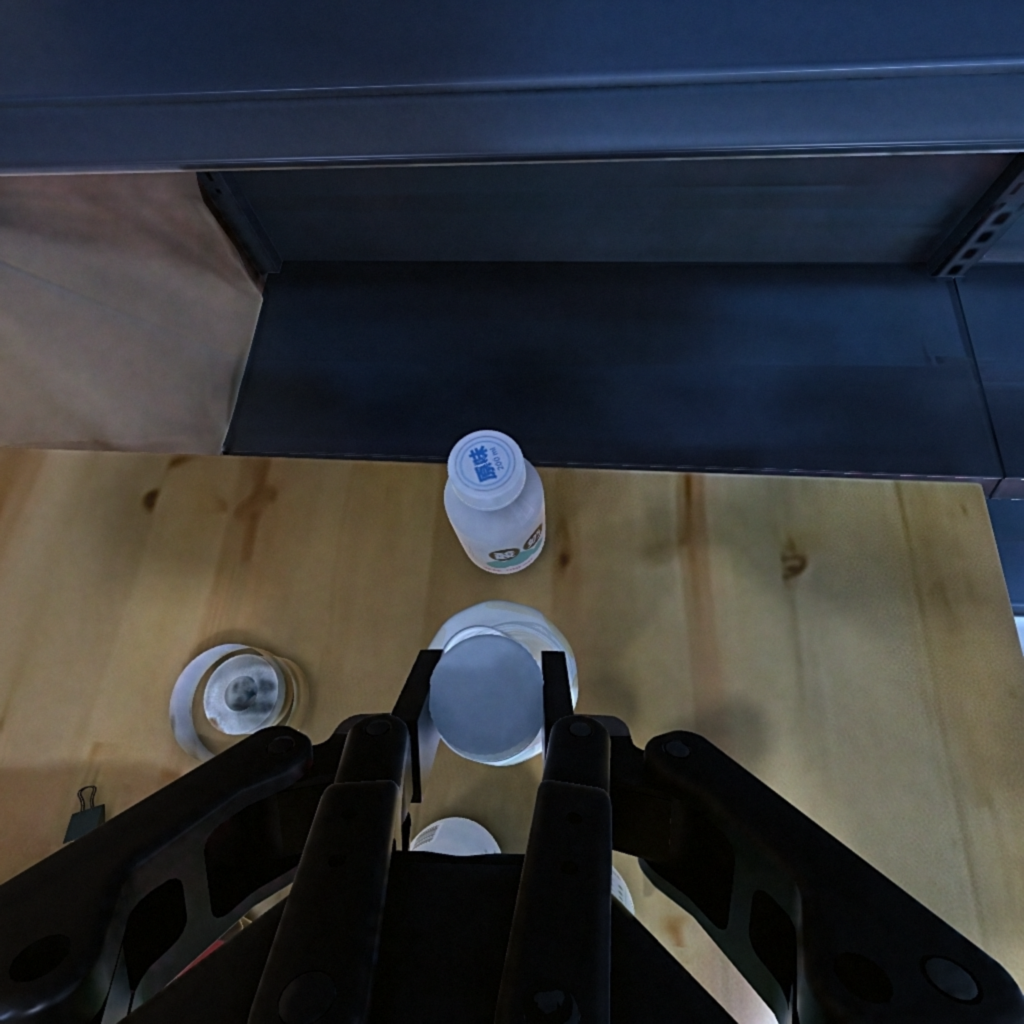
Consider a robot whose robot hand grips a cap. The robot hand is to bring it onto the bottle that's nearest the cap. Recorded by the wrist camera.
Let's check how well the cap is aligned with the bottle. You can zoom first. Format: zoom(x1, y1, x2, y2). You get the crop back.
zoom(340, 520, 640, 820)
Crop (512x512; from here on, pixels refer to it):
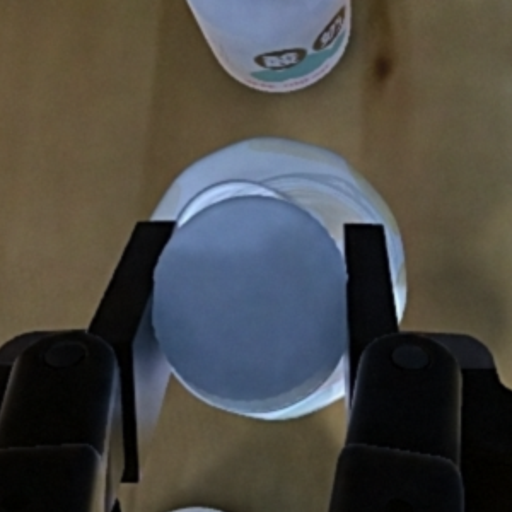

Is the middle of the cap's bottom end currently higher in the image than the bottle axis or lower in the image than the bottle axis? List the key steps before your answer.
Leading end at [257, 310], bottle at [236, 247]
Gap along the axis ≈ 17.9 mm
Pushed straight on, it lands at [268, 313]
Its miss has a component of 65.7 px toward the bottom of the picture
Scale that way ≈ 5.86 px/mm
Offset = 65.7 / 5.86 = 11.2 mm
Answer: lower

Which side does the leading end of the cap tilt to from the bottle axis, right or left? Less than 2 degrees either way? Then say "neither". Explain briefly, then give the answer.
Leading end at [257, 310]
10 mm back along its center line: [251, 297]
If it were straight, that would be at [250, 309]
The difference has a component of 0.4 px right
At about 6.68 px/mm, that's 0.4 / 6.68 = 0.1 mm
Its rear end leans asin(0.1 / 10) = 1° that way, so its leading end points left
Answer: neither

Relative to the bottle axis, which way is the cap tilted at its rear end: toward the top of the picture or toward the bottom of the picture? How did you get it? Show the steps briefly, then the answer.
Leading end at [257, 310]
10 mm back along its center line: [251, 297]
If it were straight, that would be at [250, 309]
The difference has a component of 11.5 px toward the top of the picture
At about 7.07 px/mm, that's 11.5 / 7.07 = 1.6 mm
Its rear end leans asin(1.6 / 10) = 9° that way, so its leading end points toward the bottom of the picture
Answer: up

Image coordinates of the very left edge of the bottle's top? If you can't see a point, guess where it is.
[168, 247]

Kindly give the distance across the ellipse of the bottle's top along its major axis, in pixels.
142 px

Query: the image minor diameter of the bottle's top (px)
133 px

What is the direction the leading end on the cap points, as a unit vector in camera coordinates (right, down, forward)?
[0.06, 0.49, 0.87]

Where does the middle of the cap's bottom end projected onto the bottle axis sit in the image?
[222, 238]
